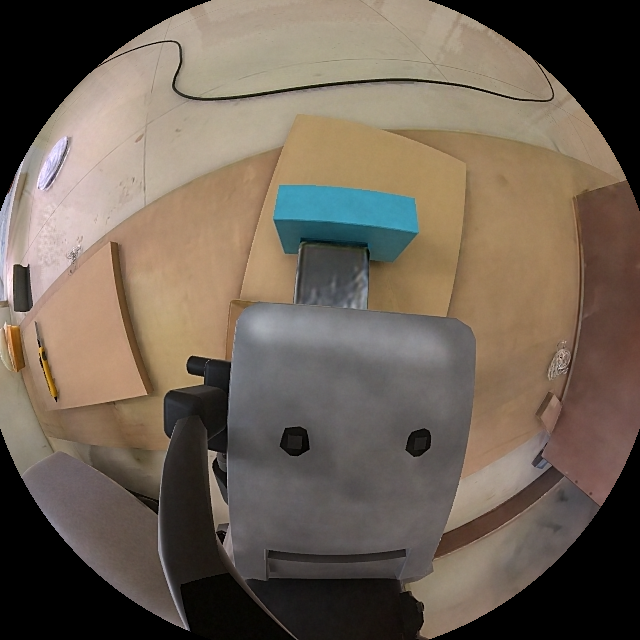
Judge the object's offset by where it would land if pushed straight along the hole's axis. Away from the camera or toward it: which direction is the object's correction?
Away from the camera.

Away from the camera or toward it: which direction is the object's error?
Toward the camera.

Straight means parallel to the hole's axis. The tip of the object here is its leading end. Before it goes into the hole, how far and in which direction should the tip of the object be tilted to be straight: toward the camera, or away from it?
3° away from the camera

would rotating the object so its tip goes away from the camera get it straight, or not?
yes
